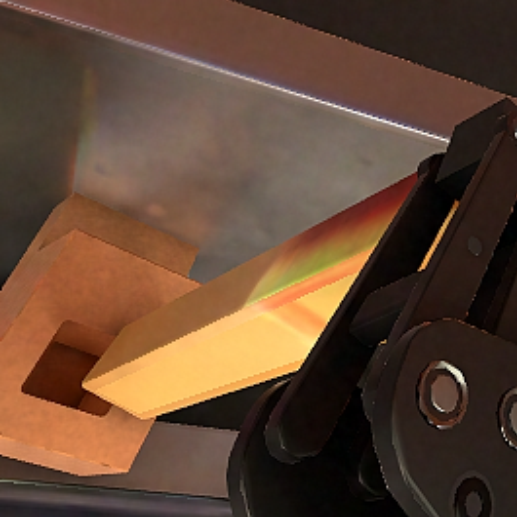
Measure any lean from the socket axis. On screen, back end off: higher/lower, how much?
Higher, 4°
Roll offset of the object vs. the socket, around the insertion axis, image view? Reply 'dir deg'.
cw 9
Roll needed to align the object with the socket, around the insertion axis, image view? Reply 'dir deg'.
ccw 9
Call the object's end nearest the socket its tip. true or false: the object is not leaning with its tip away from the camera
true
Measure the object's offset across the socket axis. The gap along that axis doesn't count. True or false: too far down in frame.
True
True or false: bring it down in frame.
False
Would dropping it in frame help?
No
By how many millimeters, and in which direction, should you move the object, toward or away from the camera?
12.7 mm toward the camera
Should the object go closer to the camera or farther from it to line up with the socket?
Closer
